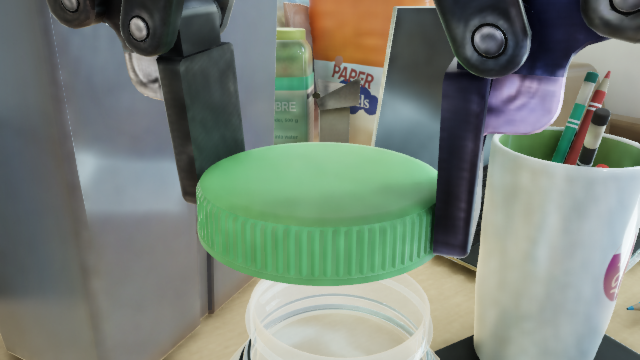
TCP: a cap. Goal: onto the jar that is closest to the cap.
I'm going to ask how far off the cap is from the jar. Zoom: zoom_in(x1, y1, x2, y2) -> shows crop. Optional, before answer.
zoom_in(180, 10, 530, 360)
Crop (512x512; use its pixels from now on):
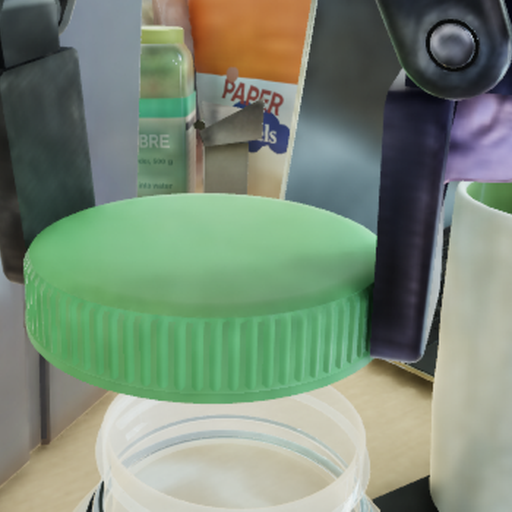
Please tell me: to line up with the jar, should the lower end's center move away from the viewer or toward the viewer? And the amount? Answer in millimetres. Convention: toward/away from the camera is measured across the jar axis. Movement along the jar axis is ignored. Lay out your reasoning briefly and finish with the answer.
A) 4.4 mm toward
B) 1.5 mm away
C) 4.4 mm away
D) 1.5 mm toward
Lower end at (207, 306), jar at (233, 421)
Gap along the axis ≈ 23.6 mm
Pushed straight on, it lands at (206, 425)
Its miss has a component of 4.7 px toward the viewer
Scale that way ≈ 3.24 px/mm
Offset = 4.7 / 3.24 = 1.5 mm
Answer: B
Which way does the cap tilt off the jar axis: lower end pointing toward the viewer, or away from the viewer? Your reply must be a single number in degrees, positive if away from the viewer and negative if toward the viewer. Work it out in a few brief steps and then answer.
If it were straight, the cap would be seen about 64° from end-on
It's seen about 65° from end-on
Its tail end leans 65 - 64 = 1° away from the viewer, so its lower end points toward the viewer
Answer: -1
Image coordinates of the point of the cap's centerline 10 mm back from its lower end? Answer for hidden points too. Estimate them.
(208, 251)
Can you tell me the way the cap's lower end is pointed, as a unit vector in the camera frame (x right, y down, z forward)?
[-0.01, 0.94, 0.34]
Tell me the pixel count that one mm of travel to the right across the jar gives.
5.5
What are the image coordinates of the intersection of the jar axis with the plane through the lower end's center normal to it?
(236, 303)
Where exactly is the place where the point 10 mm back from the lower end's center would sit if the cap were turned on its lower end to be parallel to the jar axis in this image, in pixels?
(208, 251)
